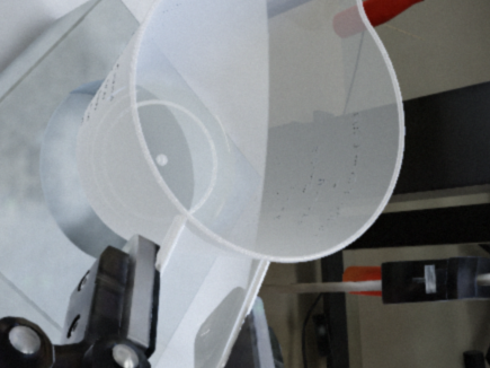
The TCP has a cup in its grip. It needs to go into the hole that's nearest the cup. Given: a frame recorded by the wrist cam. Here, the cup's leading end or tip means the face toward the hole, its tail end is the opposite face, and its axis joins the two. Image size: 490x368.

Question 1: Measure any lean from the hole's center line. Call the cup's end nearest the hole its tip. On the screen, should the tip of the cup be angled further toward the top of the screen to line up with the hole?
Yes
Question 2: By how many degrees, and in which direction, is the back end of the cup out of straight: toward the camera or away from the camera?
16°, toward the camera
